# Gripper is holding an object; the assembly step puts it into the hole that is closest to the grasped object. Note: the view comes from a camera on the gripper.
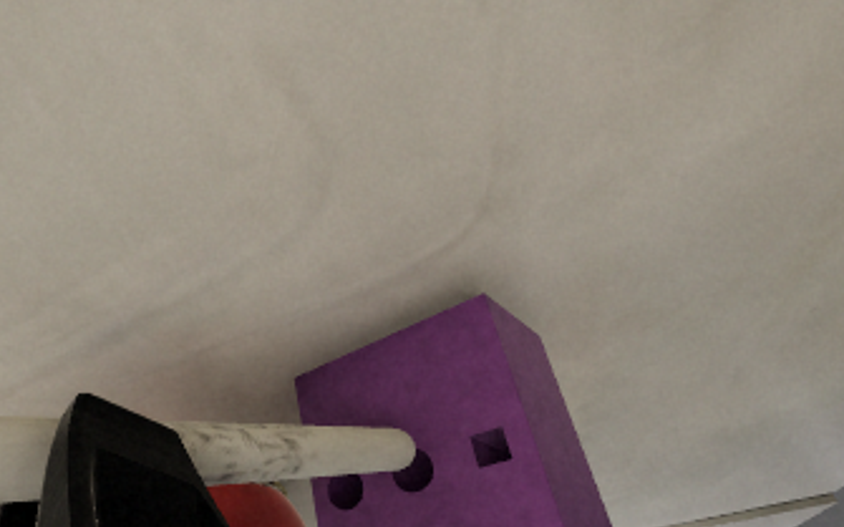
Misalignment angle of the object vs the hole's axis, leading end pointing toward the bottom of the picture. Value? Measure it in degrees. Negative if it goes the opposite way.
-9
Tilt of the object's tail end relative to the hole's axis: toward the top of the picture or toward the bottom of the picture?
Down
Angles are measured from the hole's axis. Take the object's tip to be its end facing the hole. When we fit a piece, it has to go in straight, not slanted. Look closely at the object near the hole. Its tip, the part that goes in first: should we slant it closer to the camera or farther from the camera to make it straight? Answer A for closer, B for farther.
A
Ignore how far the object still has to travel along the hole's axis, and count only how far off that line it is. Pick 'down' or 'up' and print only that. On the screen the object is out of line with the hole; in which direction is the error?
up
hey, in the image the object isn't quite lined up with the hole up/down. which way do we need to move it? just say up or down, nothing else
down
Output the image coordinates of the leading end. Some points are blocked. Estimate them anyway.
(397, 449)
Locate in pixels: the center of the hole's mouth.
(412, 470)
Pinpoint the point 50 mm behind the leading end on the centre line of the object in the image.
(322, 451)
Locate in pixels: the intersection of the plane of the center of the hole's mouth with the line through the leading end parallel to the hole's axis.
(422, 458)
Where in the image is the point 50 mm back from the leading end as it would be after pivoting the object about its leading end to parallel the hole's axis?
(306, 416)
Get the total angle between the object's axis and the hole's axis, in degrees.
13 deg
